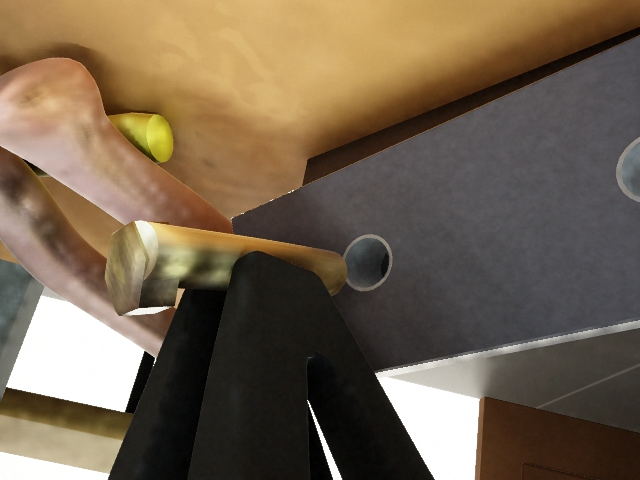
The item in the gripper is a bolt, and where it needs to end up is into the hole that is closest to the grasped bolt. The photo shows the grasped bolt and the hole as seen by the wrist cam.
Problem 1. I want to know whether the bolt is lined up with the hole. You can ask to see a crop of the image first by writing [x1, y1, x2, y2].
[180, 100, 500, 420]
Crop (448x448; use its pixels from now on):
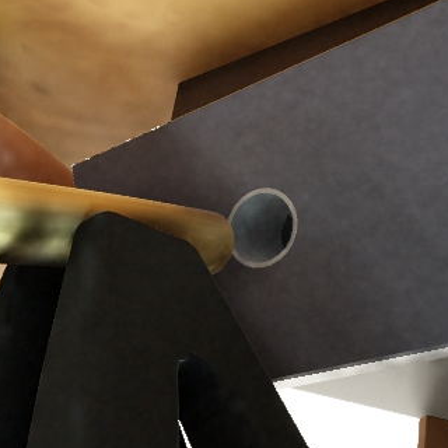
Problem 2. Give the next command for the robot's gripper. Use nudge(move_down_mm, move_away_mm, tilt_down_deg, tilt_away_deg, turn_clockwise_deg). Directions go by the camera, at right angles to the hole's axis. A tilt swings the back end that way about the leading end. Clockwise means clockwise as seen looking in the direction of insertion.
nudge(-2.6, -0.2, 1, 4, 0)
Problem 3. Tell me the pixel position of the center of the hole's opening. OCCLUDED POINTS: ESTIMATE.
[260, 227]
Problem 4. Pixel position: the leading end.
[209, 244]
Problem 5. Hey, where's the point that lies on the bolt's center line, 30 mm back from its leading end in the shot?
[19, 224]
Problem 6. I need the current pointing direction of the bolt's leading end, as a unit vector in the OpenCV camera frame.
[0.60, 0.10, 0.79]
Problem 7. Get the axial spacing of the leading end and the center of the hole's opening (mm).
9.2 mm
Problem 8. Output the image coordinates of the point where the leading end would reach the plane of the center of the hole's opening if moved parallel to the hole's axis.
[258, 248]
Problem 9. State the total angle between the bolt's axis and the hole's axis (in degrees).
4 degrees
